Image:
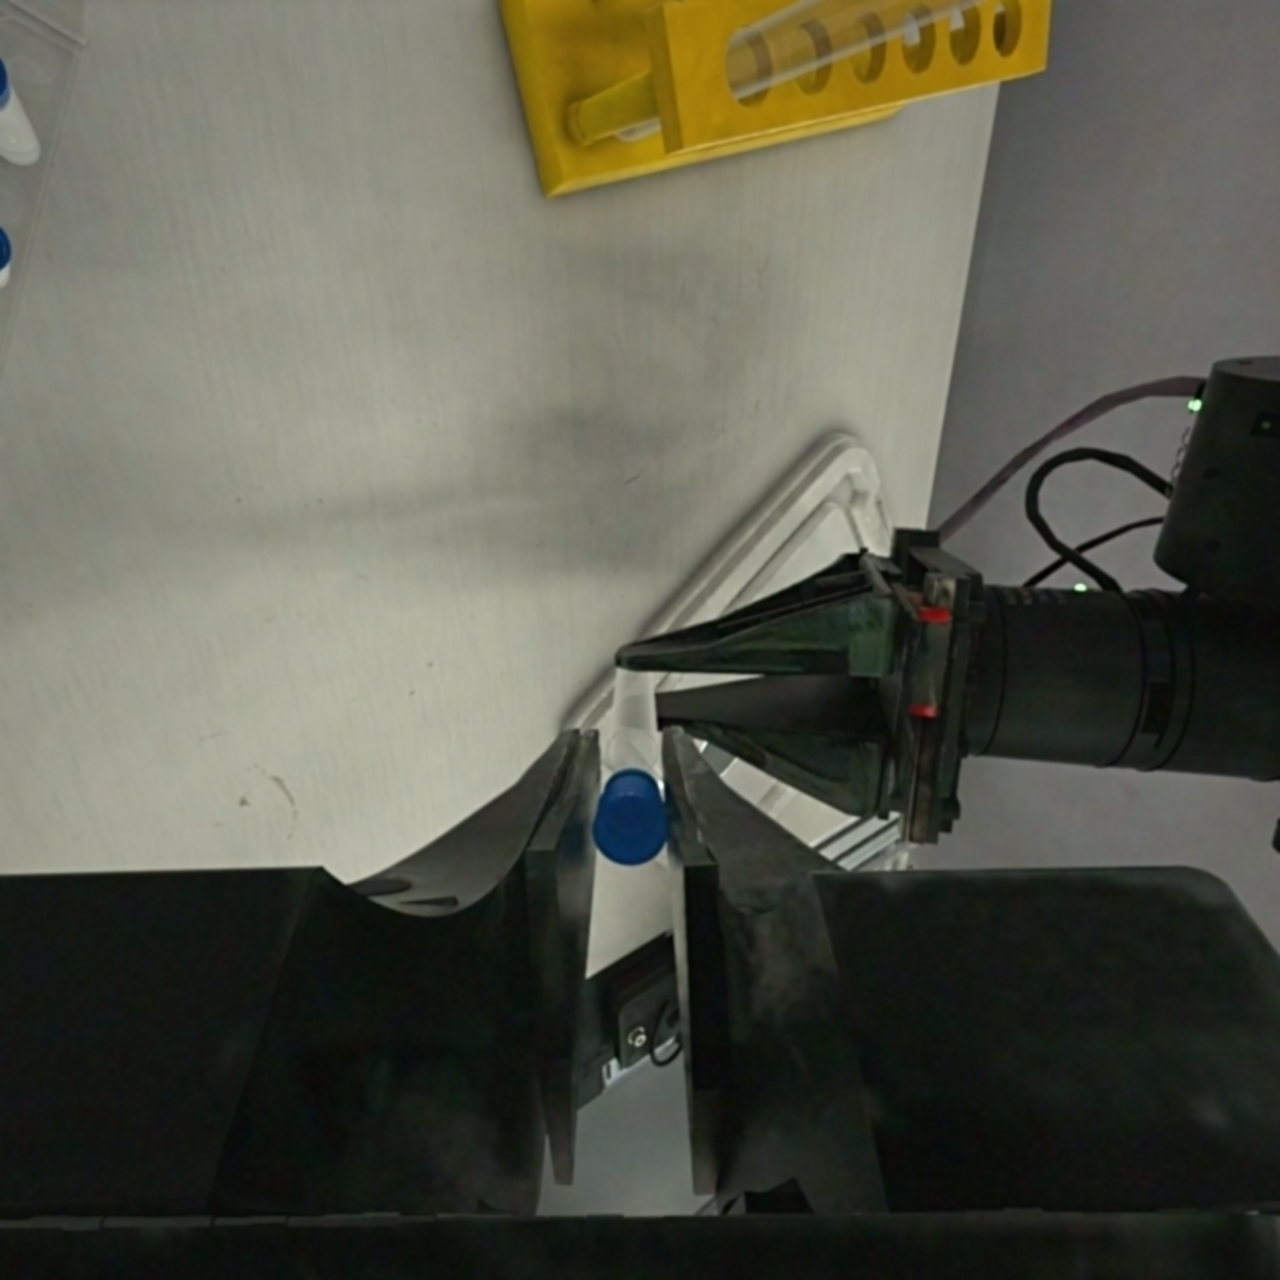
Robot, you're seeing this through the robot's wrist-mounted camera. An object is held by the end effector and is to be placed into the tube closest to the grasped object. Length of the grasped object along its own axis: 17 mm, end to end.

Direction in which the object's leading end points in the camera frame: [0.01, -0.18, 0.98]
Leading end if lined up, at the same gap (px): [631, 813]
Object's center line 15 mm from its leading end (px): [630, 826]
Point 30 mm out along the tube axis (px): [631, 815]
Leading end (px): [632, 792]

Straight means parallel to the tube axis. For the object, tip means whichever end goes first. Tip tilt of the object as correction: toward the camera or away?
As correction, the tip should be tilted 3.8° toward the camera.

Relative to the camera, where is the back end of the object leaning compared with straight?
Toward the camera
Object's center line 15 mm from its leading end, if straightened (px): [631, 832]
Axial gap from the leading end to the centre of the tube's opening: 29.3 mm

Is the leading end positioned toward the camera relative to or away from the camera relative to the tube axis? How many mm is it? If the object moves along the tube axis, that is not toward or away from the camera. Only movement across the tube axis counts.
Toward, 4.6 mm
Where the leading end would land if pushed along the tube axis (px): [633, 734]
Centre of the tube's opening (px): [633, 753]
